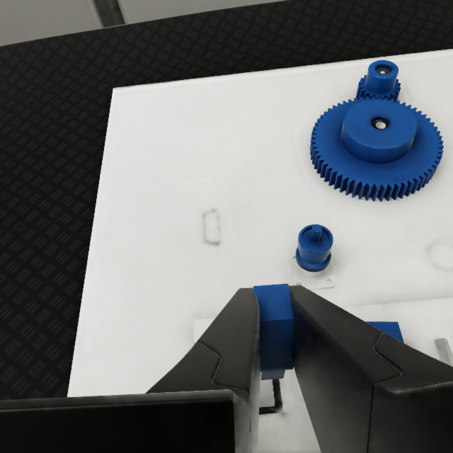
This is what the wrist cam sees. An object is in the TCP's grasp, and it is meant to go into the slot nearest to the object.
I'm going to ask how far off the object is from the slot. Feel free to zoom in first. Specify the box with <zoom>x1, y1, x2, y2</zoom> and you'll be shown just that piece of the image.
<zoom>190, 270, 350, 430</zoom>
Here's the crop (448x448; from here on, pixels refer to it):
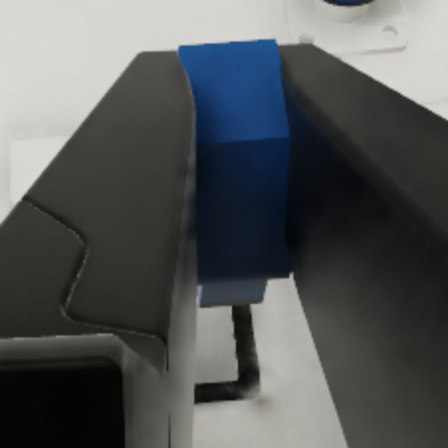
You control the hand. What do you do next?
Swing the object's top 4° left and 6° down in the image, pivoting on its lower end. Move the object 3 mm left. Then push it straight in.
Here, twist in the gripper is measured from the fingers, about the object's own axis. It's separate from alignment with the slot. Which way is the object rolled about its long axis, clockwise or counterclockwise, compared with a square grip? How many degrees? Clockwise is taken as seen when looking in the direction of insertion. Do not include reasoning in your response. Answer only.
Counterclockwise, 2°
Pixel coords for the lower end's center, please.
(218, 217)
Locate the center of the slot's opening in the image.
(201, 302)
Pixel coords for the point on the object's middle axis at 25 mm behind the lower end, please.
(233, 99)
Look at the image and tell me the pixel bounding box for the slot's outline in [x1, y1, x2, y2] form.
[166, 225, 239, 385]
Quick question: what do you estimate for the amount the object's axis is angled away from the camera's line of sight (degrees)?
24°
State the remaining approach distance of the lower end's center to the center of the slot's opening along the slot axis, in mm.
Can't tell exactly from nearly end-on: roughly 20 to 38 mm. A look from the side would help.
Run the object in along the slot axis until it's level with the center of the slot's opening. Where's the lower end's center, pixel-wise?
(222, 303)
